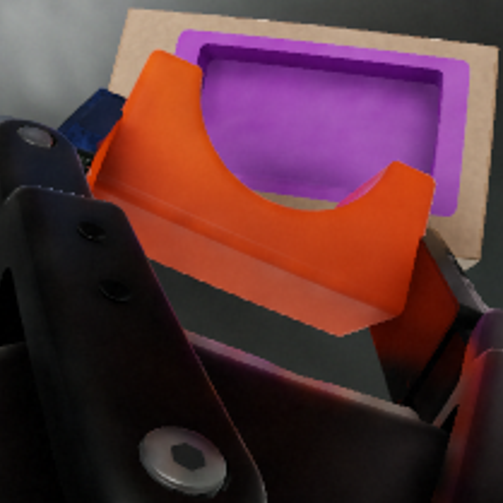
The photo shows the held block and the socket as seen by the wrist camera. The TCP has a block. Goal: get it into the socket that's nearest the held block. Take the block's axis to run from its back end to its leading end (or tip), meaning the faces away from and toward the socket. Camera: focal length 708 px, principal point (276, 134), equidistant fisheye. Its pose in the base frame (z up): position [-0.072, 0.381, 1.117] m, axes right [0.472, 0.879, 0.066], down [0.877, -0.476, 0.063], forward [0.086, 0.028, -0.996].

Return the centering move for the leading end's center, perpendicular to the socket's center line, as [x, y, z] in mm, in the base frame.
[-19.8, 27.7, -8.2]
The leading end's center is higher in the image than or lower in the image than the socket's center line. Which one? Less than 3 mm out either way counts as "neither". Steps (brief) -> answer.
Leading end at (234, 225), socket at (310, 117)
Gap along the axis ≈ 26.1 mm
Pushed straight in, it lands at (253, 241)
Its miss has a component of 122.9 px toward the bottom of the picture
Scale that way ≈ 3.86 px/mm
Offset = 122.9 / 3.86 = 31.8 mm
Answer: Lower
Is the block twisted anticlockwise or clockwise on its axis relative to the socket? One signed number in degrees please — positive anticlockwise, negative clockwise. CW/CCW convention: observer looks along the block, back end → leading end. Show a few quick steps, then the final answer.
Across its leading end, its midline runs from (104, 166) to (358, 278)
Matched to the socket, that would run from (96, 188) to (363, 256)
So it's rolled about 10° clockwise
Answer: -10
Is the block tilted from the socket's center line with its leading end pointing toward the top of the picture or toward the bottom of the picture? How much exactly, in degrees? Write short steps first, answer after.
Leading end at (234, 225)
20 mm back along its center line: (263, 195)
If it were straight, that would be at (215, 208)
The difference has a component of 13.7 px toward the top of the picture
At about 5.24 px/mm, that's 13.7 / 5.24 = 2.6 mm
Its back end leans asin(2.6 / 20) = 7° that way, so its leading end points toward the bottom of the picture
Answer: Down, 7 degrees
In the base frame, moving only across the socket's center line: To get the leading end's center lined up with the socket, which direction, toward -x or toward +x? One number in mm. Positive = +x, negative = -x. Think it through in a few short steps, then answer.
Move to the right ≈ 14.6 mm, along [0.43, 0.89, 0.18]
Move toward the bottom of the picture ≈ -31.9 mm, along [0.82, -0.46, 0.34]
x: 14.6 × 0.43 + -31.9 × 0.82 = -19.9 mm
Answer: -19.9
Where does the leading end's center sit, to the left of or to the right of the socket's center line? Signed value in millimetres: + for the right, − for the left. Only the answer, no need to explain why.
-14.6
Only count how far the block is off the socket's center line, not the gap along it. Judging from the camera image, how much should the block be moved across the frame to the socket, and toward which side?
14.6 mm toward the right
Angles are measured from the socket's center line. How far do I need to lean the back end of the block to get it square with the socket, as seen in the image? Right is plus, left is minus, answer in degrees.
-26°
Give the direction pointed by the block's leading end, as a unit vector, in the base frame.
[0.26, -0.45, -0.86]
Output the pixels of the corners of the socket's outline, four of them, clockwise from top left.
(201, 42), (444, 70), (430, 200), (175, 165)
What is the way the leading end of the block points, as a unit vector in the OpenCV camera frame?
[-0.32, 0.39, 0.86]
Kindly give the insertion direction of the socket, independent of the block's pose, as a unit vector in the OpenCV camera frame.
[0.12, 0.28, 0.95]
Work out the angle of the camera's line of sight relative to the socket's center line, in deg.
18 degrees
